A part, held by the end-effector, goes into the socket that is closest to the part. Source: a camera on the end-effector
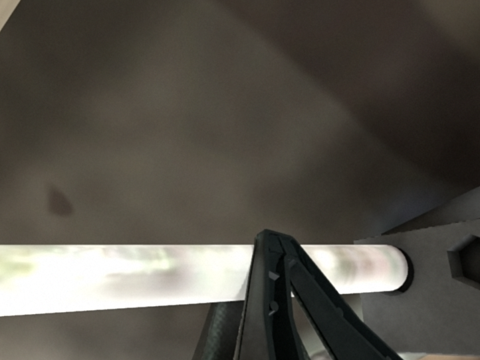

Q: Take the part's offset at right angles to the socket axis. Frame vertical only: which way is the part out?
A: Toward the top
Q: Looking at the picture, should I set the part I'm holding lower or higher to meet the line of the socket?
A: lower
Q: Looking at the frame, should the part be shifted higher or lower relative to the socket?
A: Lower
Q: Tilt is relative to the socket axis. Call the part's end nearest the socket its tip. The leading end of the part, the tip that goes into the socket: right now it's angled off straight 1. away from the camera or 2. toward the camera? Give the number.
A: 2
